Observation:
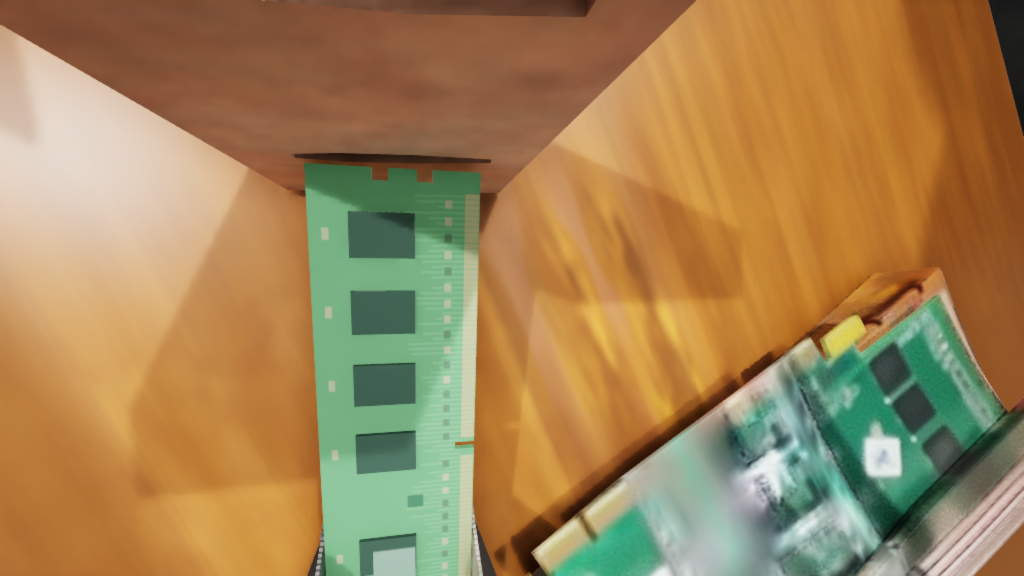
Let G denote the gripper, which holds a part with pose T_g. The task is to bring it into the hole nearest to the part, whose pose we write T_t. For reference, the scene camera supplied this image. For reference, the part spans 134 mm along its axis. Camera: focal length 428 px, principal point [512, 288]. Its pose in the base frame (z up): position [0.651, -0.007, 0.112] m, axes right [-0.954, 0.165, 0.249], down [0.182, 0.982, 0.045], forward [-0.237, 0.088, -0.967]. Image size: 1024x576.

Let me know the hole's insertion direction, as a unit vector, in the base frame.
[-0.15, -0.99, 0.00]
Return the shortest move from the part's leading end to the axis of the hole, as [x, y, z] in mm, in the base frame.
[-0.1, 0.0, 2.0]
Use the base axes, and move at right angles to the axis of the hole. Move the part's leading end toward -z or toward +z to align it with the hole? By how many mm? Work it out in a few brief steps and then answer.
Move to the right ≈ 0.1 mm, along [-0.99, 0.15, 0.00]
Move away from the viewer ≈ -2.0 mm, along [0.00, 0.00, -1.00]
z: 0.1 × 0.0 + -2.0 × -1.0 = 2.0 mm
So: +z, 2.0 mm
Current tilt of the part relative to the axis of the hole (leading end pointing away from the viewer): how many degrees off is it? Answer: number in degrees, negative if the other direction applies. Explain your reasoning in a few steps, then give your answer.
Leading end at [396, 167]
50 mm back along its center line: [396, 426]
If it were straight, that would be at [406, 443]
The difference has a component of 15.0 px away from the viewer
At about 1.96 px/mm, that's 15.0 / 1.96 = 7.7 mm
Its rear end leans asin(7.7 / 50) = 9° that way, so its leading end points toward the viewer
So: -9
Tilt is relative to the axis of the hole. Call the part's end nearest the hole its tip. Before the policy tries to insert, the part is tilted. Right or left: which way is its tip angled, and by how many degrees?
Right, 2 degrees
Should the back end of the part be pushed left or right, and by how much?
Right, 2°
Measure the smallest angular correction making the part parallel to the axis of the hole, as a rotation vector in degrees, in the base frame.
[9, -1, 2]
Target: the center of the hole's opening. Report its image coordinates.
[396, 159]
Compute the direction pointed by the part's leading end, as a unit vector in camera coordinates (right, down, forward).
[0.05, -0.98, -0.19]
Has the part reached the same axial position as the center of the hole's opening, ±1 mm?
Yes
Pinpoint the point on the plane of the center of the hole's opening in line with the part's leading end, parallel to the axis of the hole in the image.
[396, 161]
